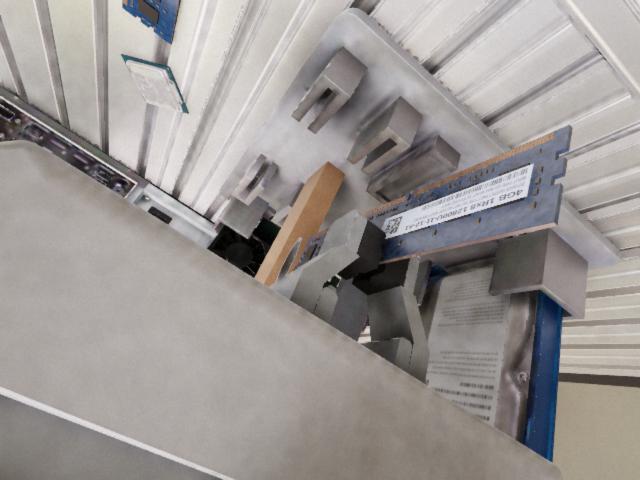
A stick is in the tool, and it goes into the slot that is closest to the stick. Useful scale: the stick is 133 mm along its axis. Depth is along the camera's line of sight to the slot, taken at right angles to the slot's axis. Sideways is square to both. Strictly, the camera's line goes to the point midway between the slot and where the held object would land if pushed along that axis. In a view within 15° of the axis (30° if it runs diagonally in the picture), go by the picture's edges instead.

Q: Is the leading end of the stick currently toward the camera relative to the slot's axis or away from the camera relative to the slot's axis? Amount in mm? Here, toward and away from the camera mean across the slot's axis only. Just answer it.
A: away, 1.7 mm

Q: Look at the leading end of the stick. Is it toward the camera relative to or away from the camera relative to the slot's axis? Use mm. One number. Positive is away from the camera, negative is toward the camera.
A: 1.7

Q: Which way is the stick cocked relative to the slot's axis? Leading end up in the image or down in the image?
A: up

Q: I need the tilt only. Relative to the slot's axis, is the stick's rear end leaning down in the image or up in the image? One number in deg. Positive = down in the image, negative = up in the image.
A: 4
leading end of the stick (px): (300, 259)
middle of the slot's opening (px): (288, 262)
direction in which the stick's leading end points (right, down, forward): [-0.50, 0.19, 0.85]
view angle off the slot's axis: 27°
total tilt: 4°
